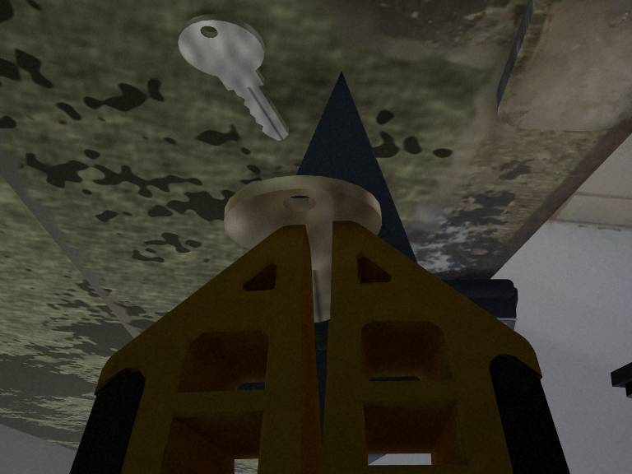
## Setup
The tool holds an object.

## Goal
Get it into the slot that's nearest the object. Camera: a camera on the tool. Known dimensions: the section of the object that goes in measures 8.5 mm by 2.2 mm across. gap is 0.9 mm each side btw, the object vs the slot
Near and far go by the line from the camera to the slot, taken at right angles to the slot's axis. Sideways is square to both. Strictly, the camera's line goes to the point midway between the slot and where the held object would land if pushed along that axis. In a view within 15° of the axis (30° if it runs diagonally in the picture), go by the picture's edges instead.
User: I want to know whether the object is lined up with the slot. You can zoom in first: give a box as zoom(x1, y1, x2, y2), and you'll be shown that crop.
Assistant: zoom(280, 260, 390, 370)
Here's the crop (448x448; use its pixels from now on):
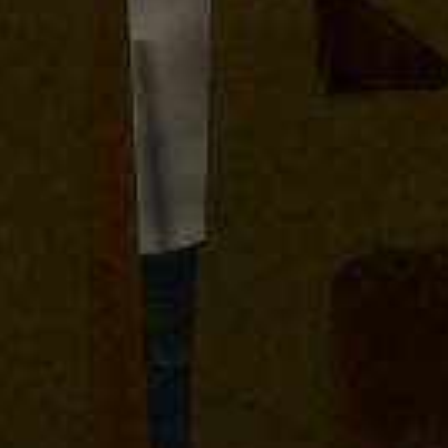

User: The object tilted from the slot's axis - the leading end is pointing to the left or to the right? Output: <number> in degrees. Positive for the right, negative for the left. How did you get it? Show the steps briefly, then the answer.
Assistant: Leading end at (154, 234)
20 mm back along its center line: (135, 106)
If it were straight, that would be at (88, 110)
The difference has a component of 43.2 px to the right
At about 20.37 px/mm, that's 43.2 / 20.37 = 2.1 mm
Its back end leans asin(2.1 / 20) = 6° that way, so its leading end points to the left
So: -6

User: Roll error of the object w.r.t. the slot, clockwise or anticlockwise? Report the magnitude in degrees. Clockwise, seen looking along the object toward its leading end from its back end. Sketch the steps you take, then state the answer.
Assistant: Across its leading end, its midline runs from (114, 235) to (193, 233)
Matched to the slot, that would run from (115, 233) to (193, 235)
So it's rolled about 3° anticlockwise
So: anticlockwise, 3°

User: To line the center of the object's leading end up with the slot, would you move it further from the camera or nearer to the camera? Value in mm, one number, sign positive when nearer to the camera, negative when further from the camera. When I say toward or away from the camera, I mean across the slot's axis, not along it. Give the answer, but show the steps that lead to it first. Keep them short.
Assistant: Leading end at (154, 234), slot at (213, 334)
Gap along the axis ≈ 18.3 mm
Pushed straight in, it lands at (202, 323)
Its miss has a component of 14.7 px further from the camera
Scale that way ≈ 15.54 px/mm
Offset = 14.7 / 15.54 = 0.9 mm
So: 0.9

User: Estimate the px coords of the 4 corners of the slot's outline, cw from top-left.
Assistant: (132, 303), (297, 302), (295, 366), (129, 366)

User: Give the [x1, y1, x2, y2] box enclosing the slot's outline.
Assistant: [129, 302, 297, 366]

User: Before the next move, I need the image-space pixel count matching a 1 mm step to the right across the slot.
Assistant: 16.2

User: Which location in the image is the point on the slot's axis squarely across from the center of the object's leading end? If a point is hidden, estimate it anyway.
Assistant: (166, 245)
